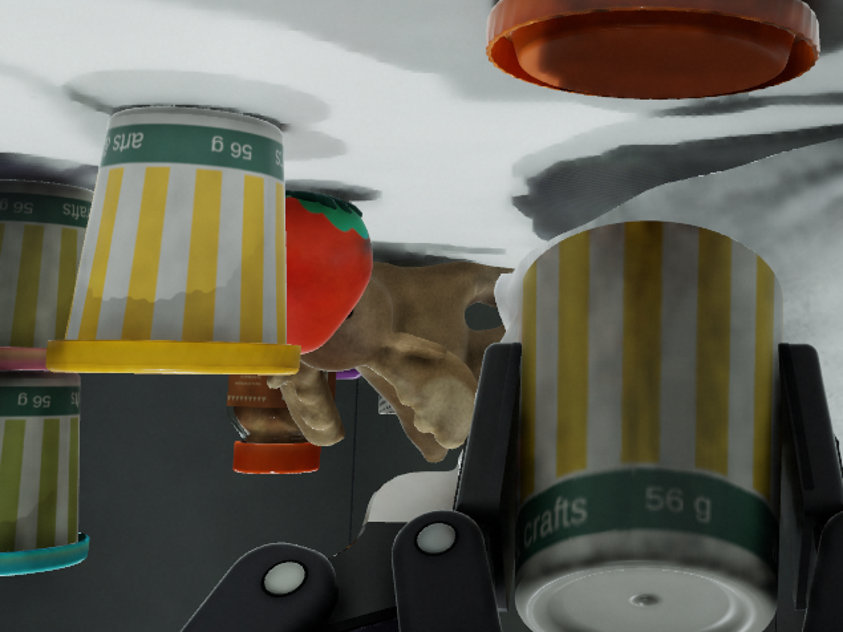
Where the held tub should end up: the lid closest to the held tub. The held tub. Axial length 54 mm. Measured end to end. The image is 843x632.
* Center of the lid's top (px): (652, 68)
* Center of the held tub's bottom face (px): (650, 306)
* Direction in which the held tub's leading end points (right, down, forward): [0.01, -0.72, 0.69]
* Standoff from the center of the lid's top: 35.4 mm
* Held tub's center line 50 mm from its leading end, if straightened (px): (646, 607)
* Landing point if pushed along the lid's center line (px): (653, 109)

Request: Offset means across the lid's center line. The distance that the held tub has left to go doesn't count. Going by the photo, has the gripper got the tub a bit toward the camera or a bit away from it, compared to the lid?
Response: A bit away from the camera, 28.3 mm.

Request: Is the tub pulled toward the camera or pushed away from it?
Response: pushed

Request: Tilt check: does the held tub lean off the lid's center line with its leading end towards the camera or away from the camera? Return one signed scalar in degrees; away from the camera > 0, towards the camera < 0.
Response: 33

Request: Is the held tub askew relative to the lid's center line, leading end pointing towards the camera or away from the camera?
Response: Away
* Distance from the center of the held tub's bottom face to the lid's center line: 28.3 mm
